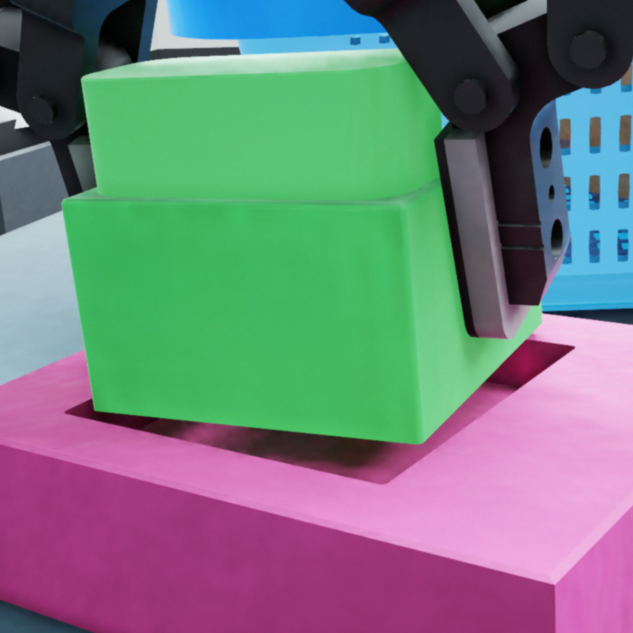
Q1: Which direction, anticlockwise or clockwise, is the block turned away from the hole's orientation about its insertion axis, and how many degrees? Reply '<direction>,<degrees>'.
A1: anticlockwise,9

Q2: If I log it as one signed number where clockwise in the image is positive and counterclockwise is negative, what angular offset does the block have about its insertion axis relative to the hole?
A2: -9°

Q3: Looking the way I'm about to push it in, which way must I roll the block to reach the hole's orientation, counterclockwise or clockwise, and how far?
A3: Clockwise, 9°.

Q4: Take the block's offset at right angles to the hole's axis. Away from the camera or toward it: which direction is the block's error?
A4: Away from the camera.

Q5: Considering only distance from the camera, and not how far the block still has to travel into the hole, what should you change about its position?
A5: Move it closer to the camera

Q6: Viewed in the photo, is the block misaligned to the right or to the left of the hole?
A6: Right

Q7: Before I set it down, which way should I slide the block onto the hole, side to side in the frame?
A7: Left
